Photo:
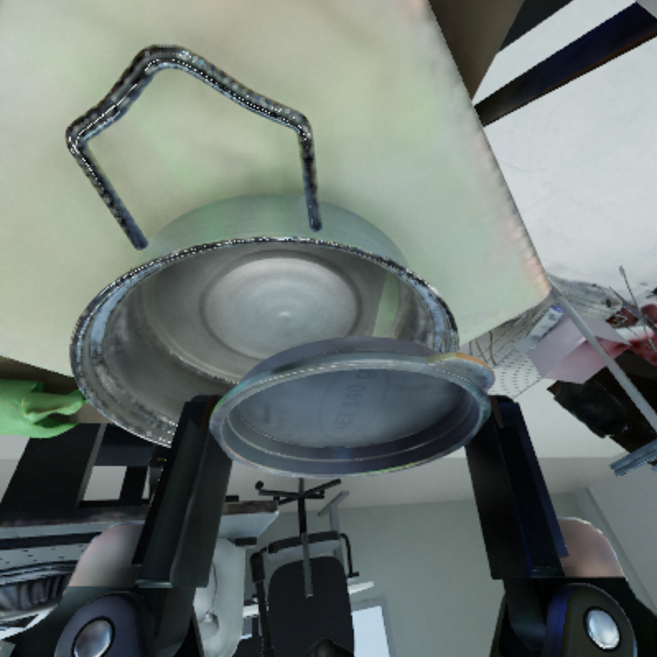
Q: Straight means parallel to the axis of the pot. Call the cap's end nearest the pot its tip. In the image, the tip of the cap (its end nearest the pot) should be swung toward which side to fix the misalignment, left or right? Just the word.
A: left
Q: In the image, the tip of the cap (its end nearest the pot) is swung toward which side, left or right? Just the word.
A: right
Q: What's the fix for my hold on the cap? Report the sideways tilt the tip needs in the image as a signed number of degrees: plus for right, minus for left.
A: -4.8°
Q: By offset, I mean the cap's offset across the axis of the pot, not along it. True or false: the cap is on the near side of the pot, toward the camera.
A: True
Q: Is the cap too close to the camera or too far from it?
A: Too close
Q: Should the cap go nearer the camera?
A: No
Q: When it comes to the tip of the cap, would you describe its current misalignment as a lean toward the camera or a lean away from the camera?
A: Toward
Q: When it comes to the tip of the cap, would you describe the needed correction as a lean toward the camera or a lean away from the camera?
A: Away
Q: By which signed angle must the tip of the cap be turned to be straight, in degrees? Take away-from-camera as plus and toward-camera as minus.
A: +1.6°
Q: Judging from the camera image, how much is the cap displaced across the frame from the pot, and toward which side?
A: 16.5 mm toward the right
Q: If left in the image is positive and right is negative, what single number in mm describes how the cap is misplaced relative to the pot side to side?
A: -16.5 mm
